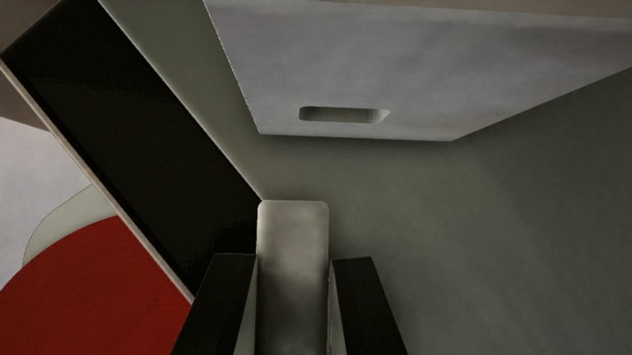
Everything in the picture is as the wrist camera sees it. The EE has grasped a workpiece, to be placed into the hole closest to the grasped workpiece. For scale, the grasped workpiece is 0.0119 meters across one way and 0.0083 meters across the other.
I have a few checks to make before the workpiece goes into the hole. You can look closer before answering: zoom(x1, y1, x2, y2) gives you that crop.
zoom(110, 5, 460, 355)
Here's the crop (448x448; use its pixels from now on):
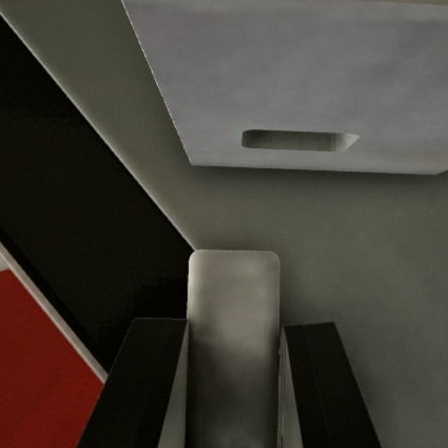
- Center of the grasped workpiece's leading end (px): (235, 252)
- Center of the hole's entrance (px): (297, 141)
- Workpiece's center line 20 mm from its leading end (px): (231, 404)
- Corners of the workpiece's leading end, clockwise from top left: (188, 248), (281, 250), (276, 256), (193, 254)
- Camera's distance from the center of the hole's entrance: 7.7 cm
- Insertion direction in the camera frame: [0.03, -1.00, 0.07]
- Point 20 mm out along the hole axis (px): (293, 285)
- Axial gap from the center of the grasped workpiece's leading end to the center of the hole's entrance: 15.7 mm
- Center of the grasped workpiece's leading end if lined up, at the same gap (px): (294, 254)
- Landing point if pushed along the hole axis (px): (238, 139)

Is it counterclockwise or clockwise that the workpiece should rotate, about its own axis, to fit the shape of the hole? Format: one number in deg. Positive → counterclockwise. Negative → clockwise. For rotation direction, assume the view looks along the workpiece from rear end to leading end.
-1

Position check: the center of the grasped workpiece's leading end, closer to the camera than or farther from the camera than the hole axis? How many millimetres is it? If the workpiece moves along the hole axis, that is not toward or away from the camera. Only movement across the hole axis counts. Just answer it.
Closer, 0.4 mm

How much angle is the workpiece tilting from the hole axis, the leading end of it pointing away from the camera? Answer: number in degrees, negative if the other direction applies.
+5
